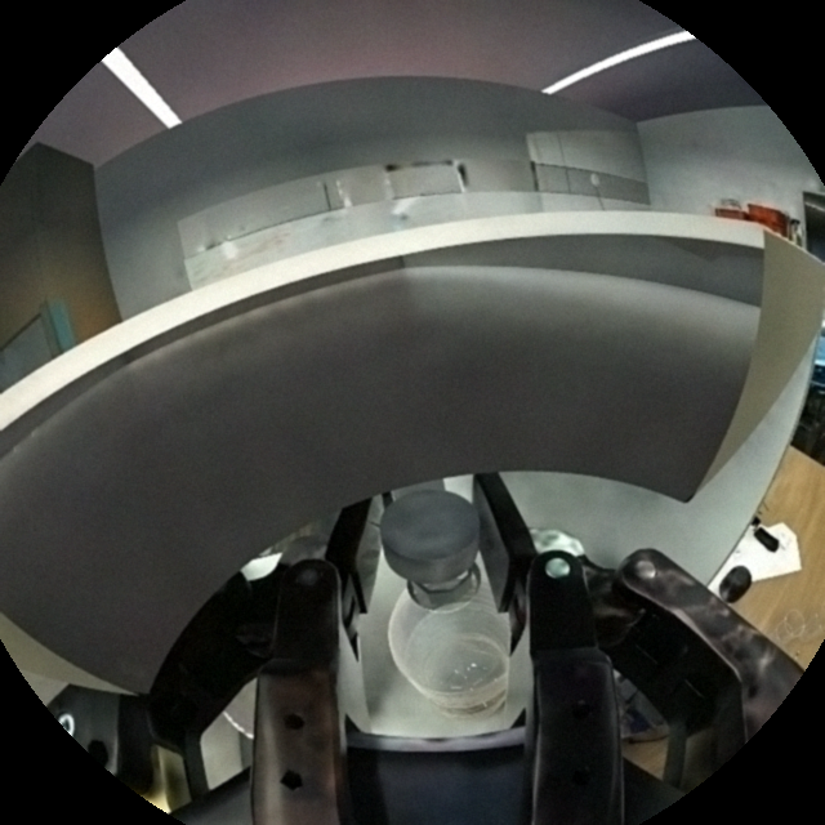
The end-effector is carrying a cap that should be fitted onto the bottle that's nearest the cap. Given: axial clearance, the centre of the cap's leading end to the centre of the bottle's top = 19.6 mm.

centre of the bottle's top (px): [440, 567]
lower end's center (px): [430, 546]
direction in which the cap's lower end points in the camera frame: [0.08, 0.90, 0.44]
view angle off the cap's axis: 40 deg
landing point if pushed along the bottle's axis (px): [439, 580]
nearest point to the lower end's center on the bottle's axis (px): [432, 532]

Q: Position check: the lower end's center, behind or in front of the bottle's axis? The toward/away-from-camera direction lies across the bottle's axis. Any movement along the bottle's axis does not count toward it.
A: in front

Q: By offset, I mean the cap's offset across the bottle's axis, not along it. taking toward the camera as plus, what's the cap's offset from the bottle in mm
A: +5.1 mm

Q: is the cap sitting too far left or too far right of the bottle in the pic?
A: too far left

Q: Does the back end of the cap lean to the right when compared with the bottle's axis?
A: yes

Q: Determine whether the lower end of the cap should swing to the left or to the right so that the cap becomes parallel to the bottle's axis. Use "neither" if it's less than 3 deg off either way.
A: right
